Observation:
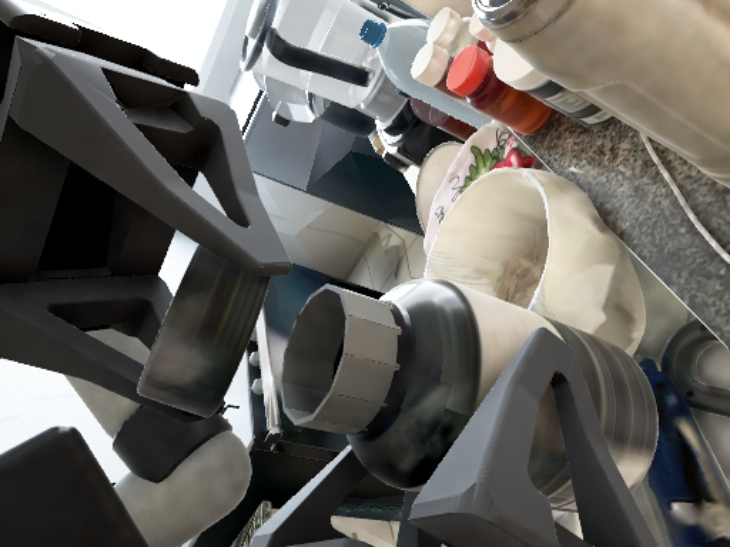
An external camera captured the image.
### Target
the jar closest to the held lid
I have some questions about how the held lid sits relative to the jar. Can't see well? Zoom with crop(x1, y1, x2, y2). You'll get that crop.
crop(130, 170, 400, 440)
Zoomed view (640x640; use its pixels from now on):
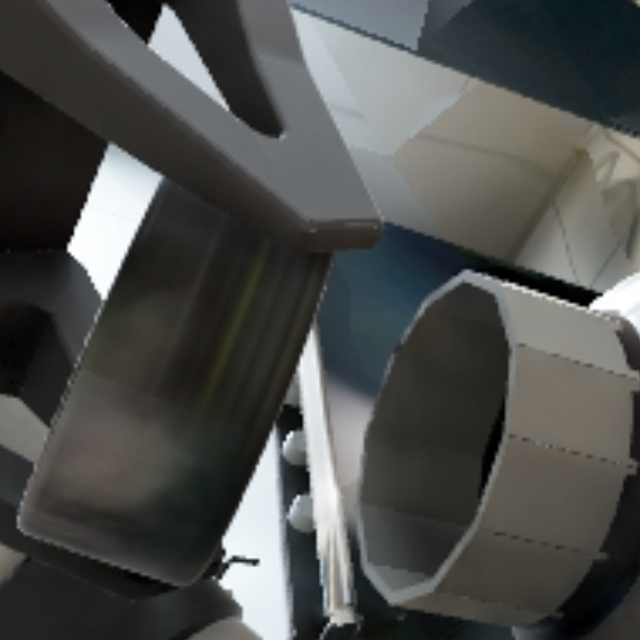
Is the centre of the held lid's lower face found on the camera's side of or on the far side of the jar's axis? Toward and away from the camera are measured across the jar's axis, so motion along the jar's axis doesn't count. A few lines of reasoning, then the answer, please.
Leading end at (265, 397), jar at (427, 432)
Gap along the axis ≈ 18.9 mm
Pushed straight on, it lands at (409, 432)
Its miss has a component of 17.4 px away from the camera
Scale that way ≈ 3.2 px/mm
Offset = 17.4 / 3.2 = 5.4 mm
Final answer: far side
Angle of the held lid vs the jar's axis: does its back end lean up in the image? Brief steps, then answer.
Leading end at (265, 397)
20 mm back along its center line: (100, 336)
If it were straight, that would be at (96, 356)
The difference has a component of 20.0 px up in the image
At about 8.95 px/mm, that's 20.0 / 8.95 = 2.2 mm
Its back end leans asin(2.2 / 20) = 6° that way, so its leading end points down in the image
Final answer: yes
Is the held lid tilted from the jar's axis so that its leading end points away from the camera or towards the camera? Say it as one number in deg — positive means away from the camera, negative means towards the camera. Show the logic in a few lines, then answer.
If it were straight, the held lid would be seen about 73° from end-on
It's seen about 85° from end-on
Its back end leans 85 - 73 = 12° away from the camera, so its leading end points towards the camera
Final answer: -12
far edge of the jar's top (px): (368, 418)
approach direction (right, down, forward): [0.85, 0.28, 0.45]
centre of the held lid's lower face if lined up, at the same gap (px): (280, 396)
